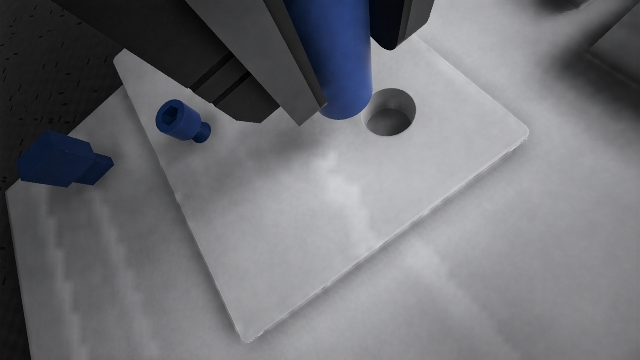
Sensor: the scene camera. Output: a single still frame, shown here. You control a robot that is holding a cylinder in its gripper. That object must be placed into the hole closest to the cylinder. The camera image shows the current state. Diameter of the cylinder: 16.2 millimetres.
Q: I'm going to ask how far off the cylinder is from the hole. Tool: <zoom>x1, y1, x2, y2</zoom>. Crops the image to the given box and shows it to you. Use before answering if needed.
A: <zoom>210, 0, 440, 230</zoom>
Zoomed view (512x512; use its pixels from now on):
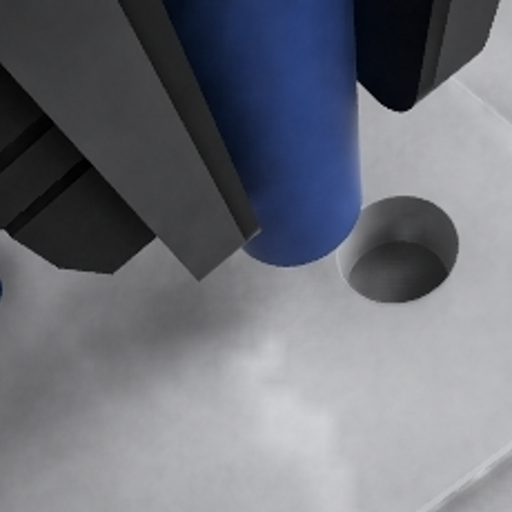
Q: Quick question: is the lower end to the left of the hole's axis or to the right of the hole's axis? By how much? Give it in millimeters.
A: left, 12 mm
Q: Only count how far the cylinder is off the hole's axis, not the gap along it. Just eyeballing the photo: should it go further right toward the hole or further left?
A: It should go further right.
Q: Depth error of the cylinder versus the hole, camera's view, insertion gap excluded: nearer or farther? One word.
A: nearer
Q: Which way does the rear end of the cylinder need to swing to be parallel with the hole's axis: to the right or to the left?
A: left
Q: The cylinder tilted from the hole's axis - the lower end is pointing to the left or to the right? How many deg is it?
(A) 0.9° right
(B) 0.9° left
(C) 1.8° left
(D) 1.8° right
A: C
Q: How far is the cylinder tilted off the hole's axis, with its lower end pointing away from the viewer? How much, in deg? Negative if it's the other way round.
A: +2.7
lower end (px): [293, 204]
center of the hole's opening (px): [395, 248]
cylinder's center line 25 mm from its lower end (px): [243, 30]
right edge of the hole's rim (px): [456, 234]
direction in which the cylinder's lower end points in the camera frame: [0.24, 0.17, 0.96]
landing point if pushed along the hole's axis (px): [315, 271]
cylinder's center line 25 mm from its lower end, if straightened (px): [231, 20]
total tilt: 3.2°
